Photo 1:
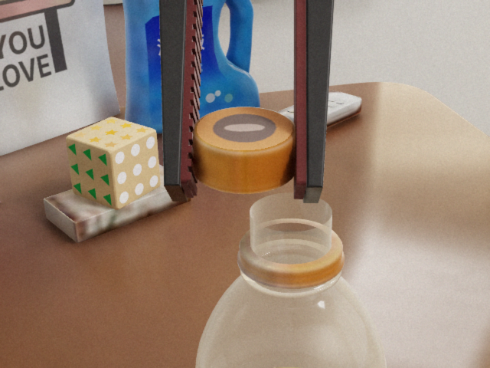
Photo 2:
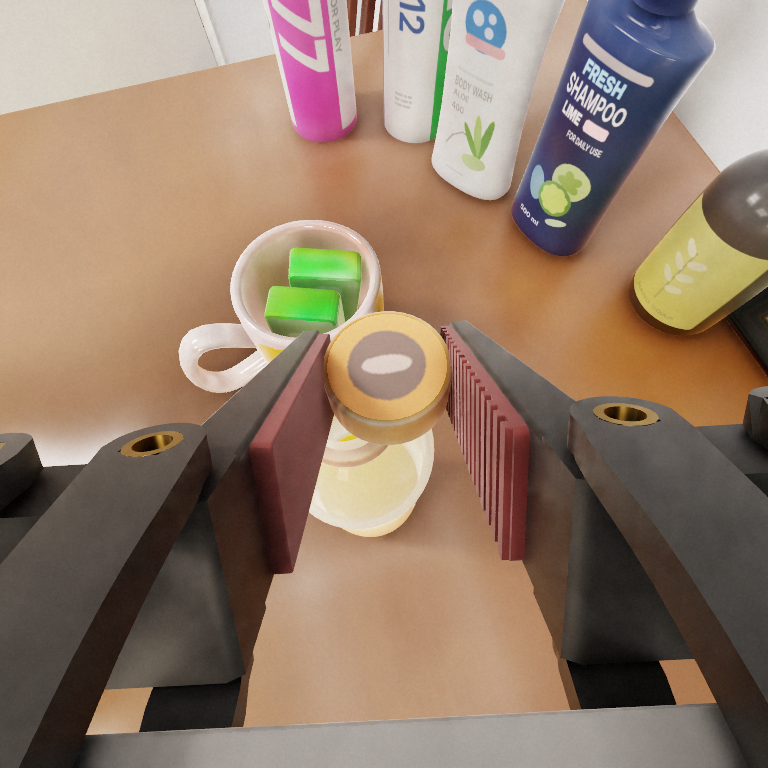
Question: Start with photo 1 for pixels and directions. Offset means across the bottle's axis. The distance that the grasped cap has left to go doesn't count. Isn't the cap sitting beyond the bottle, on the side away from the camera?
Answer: Yes
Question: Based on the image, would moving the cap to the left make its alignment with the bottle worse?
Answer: Yes
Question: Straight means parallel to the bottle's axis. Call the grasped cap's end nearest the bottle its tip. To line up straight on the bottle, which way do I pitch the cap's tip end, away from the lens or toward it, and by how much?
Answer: Toward the lens, 5°
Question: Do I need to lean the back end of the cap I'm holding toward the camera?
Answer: No.
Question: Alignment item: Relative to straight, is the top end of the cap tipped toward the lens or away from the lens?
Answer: The top end is tipped 5° toward the lens.
